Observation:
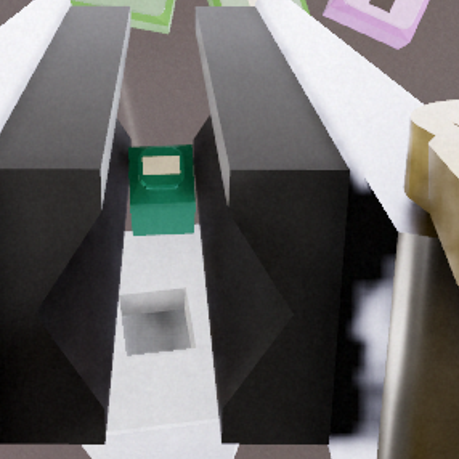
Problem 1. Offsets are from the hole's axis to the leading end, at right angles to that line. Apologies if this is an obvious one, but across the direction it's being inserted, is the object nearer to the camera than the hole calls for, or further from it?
nearer

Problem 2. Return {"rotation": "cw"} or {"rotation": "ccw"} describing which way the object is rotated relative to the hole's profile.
{"rotation": "cw"}

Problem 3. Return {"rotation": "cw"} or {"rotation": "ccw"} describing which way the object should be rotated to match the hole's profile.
{"rotation": "ccw"}

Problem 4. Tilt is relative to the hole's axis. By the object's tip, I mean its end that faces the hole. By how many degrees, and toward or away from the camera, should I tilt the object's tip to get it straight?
10 degrees, toward the camera.

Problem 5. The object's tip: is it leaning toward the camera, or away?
away

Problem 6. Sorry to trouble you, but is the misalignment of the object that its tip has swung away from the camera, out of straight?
Yes
